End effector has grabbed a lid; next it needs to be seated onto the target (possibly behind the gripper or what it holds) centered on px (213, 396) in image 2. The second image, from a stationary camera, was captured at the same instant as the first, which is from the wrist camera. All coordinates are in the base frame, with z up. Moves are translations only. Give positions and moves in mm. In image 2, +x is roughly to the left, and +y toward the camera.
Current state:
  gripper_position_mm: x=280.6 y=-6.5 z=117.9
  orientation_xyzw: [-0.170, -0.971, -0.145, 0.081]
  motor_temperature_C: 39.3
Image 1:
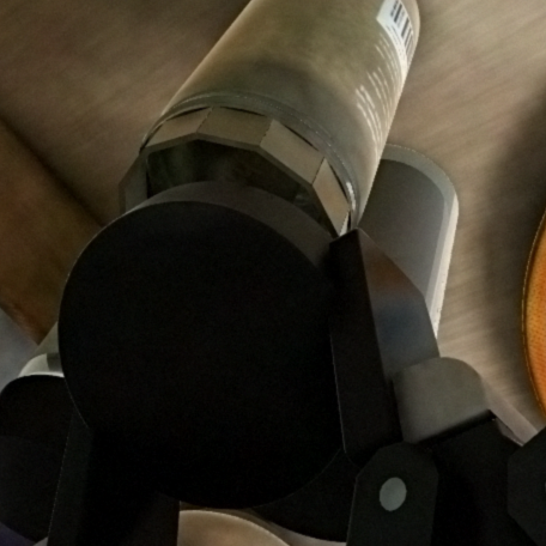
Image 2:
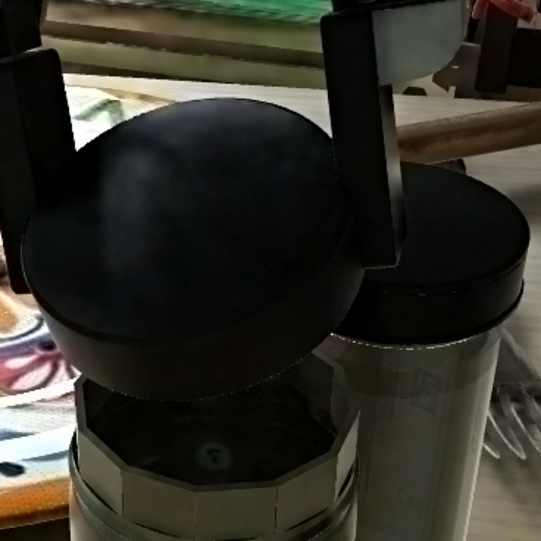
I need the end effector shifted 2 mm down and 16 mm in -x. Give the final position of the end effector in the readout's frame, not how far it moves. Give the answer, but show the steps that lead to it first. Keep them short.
Now at x=280.6 y=-6.5 z=117.9
Move by x=-16.0 y=0.0 z=-2.0
x: 280.6 - 16.0 = 264.6
y: -6.5 + 0.0 = -6.5
z: 117.9 - 2.0 = 115.9
Answer: x=264.6 y=-6.5 z=115.9
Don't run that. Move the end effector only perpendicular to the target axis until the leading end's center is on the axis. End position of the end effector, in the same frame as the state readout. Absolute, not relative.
x=279.4 y=1.3 z=117.9
